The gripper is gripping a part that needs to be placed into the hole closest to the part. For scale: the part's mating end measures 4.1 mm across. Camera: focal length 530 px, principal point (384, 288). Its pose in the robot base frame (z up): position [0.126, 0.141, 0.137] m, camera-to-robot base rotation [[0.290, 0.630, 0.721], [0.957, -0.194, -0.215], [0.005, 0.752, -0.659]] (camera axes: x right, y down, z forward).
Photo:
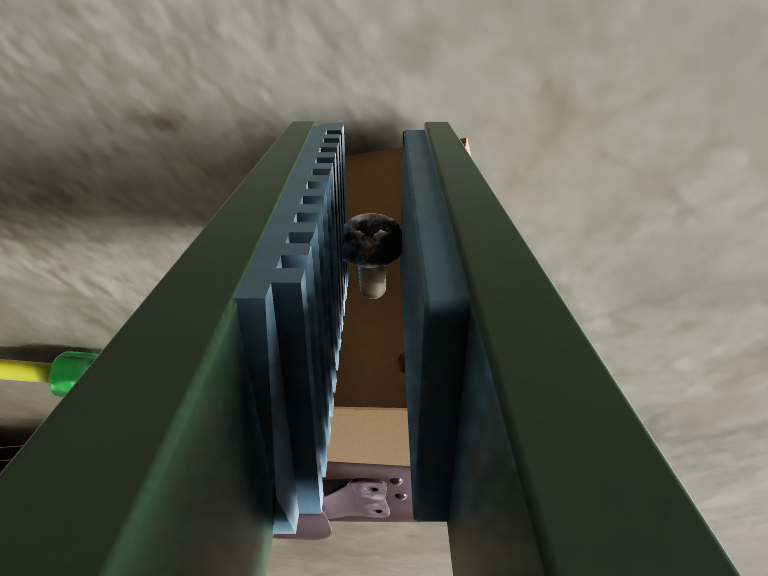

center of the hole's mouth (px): (410, 361)
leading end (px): (373, 290)
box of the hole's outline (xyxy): [396, 349, 424, 373]
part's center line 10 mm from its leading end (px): (370, 245)
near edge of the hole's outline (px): (416, 372)
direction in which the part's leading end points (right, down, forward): [0.02, 0.66, 0.75]
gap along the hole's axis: 24.0 mm
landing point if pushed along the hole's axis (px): (411, 368)

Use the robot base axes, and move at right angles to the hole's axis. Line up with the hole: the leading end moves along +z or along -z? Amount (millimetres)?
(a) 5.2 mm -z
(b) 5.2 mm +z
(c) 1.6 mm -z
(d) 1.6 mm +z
c

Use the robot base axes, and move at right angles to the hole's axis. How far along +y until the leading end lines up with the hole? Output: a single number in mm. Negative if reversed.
0.0

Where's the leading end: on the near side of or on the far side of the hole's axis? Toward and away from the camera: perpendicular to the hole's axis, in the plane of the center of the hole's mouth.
near side

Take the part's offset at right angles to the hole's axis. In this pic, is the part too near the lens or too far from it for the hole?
Too near

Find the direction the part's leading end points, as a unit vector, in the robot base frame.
[0.96, -0.27, 0.00]

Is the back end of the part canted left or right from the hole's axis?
right

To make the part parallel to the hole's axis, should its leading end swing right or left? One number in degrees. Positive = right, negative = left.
14.8

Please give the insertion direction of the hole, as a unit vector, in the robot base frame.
[1.00, 0.00, 0.00]
